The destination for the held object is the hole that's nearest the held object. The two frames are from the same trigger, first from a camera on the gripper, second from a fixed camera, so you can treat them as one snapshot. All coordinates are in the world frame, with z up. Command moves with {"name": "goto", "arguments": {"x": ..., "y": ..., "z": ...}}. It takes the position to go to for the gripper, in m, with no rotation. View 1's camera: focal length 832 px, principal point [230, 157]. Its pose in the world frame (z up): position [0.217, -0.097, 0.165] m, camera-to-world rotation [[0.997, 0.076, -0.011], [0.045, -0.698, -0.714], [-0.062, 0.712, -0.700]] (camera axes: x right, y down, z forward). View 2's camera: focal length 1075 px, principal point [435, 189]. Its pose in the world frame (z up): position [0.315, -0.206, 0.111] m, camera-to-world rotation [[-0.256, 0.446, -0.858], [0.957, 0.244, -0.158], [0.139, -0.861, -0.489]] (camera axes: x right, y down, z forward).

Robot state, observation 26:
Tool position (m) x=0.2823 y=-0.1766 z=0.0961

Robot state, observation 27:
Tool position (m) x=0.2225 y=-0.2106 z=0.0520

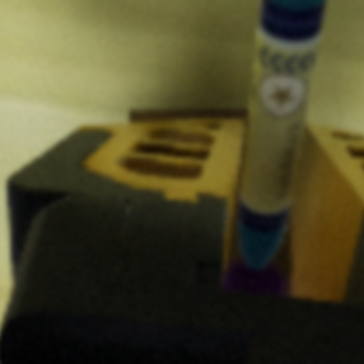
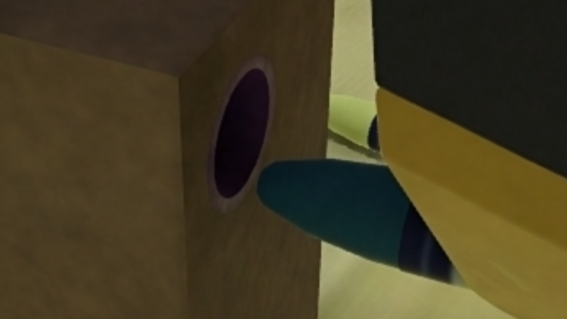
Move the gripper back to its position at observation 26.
{"name": "goto", "arguments": {"x": 0.2823, "y": -0.1766, "z": 0.0961}}
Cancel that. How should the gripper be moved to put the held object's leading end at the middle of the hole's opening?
{"name": "goto", "arguments": {"x": 0.2221, "y": -0.2133, "z": 0.0568}}
